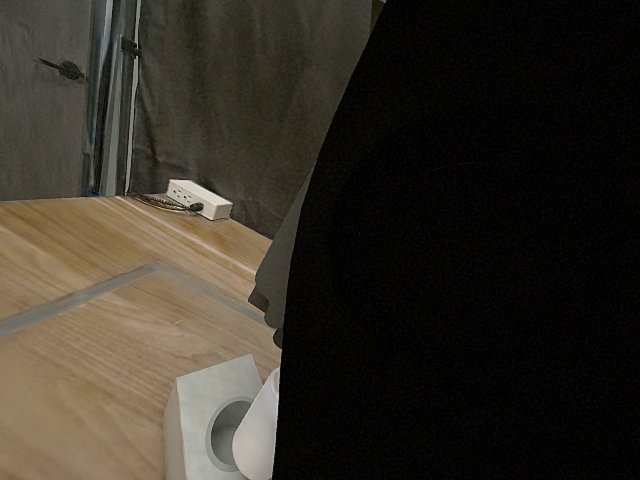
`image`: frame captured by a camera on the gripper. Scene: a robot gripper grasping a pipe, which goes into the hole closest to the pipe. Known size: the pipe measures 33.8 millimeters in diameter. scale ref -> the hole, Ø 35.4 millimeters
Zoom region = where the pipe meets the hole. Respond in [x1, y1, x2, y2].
[200, 350, 330, 480]
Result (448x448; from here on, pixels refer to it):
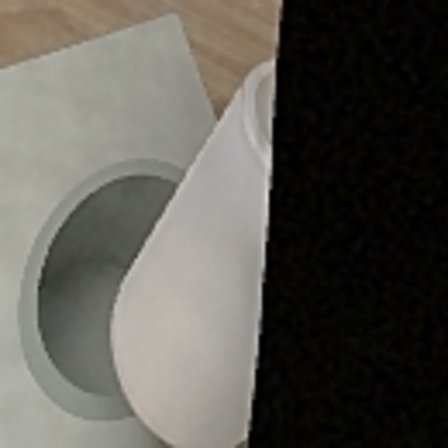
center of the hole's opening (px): (131, 272)
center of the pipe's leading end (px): (195, 339)
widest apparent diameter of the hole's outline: 228 px
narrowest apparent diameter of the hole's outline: 170 px
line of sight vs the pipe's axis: 47°
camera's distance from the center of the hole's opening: 20.4 cm
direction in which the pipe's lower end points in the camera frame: [-0.52, 0.85, -0.05]
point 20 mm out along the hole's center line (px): (162, 219)
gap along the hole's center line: 16.1 mm
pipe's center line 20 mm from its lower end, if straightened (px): (234, 282)
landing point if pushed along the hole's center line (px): (167, 380)
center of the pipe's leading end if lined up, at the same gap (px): (156, 230)
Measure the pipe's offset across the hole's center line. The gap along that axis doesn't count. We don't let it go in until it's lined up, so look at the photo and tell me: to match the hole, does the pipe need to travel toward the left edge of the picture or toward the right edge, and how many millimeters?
Toward the left edge, 12.7 mm
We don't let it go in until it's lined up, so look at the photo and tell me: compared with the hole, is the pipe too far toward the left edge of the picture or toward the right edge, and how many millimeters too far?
Toward the right edge, 12.7 mm
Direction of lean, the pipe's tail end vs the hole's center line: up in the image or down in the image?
up
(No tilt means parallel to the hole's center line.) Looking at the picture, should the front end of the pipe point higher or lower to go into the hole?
higher
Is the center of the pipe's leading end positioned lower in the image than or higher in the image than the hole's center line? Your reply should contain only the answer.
lower
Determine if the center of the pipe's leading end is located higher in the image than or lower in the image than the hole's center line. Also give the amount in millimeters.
lower, 13.8 mm
